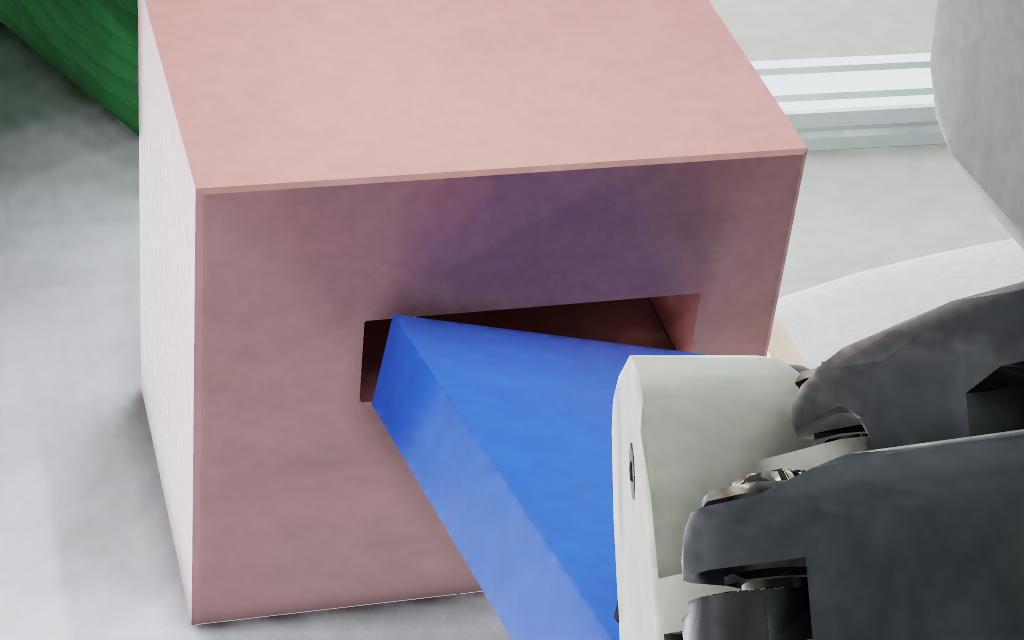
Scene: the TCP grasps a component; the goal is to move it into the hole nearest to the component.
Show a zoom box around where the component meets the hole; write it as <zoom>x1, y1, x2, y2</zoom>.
<zoom>330, 60, 910, 640</zoom>
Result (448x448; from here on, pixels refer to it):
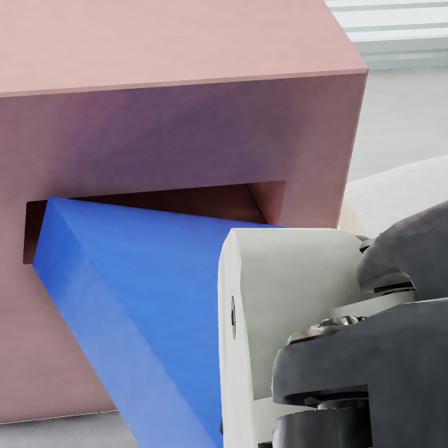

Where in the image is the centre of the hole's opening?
(155, 222)

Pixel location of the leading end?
(166, 246)

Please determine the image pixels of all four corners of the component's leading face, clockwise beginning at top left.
(48, 195), (296, 227), (277, 294), (31, 267)

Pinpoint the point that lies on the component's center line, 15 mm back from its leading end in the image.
(192, 279)

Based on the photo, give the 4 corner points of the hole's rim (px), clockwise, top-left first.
(26, 201), (286, 180), (275, 241), (22, 264)

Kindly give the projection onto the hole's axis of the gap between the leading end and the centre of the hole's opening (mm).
7.1

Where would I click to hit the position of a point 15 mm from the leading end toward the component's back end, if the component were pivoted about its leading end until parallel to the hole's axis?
(188, 298)

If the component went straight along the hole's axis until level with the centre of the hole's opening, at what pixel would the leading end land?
(156, 223)

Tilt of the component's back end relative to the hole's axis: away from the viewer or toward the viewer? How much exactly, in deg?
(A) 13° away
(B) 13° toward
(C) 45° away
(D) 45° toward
B

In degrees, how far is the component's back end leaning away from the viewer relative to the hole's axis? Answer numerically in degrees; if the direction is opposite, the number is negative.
-13

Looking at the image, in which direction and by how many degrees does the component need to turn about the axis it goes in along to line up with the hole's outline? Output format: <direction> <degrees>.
counterclockwise 13

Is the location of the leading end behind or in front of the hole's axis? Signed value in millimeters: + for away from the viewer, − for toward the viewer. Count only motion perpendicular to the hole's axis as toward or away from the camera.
0.5

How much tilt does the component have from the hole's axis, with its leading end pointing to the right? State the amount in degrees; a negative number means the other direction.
-7

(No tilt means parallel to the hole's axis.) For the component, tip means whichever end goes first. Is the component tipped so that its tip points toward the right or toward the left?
Its tip points toward the left.
